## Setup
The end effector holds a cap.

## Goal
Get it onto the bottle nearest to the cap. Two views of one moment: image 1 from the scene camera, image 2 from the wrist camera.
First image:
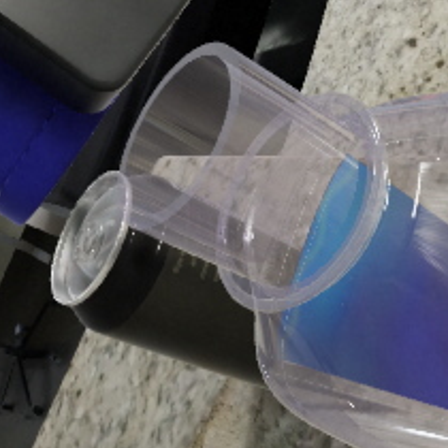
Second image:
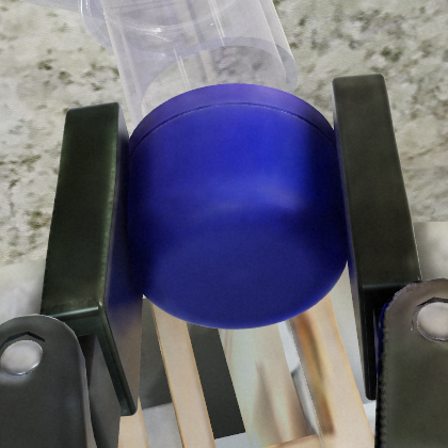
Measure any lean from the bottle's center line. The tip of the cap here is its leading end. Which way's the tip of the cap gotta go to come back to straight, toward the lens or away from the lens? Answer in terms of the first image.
Away

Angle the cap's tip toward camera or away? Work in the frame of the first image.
away

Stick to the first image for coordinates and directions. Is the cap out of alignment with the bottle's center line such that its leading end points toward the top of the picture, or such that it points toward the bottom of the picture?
Down

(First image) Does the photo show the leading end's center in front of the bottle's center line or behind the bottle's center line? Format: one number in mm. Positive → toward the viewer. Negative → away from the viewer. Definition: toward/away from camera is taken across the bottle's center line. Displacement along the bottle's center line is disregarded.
0.8
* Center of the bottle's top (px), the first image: (172, 133)
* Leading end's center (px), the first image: (94, 116)
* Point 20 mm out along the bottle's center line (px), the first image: (28, 57)
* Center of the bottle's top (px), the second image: (214, 95)
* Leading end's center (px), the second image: (232, 162)
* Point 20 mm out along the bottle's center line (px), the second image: (250, 210)
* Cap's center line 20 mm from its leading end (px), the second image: (237, 274)
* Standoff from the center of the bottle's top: 10.2 mm
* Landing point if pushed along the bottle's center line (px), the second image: (214, 106)
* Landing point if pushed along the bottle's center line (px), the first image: (165, 152)
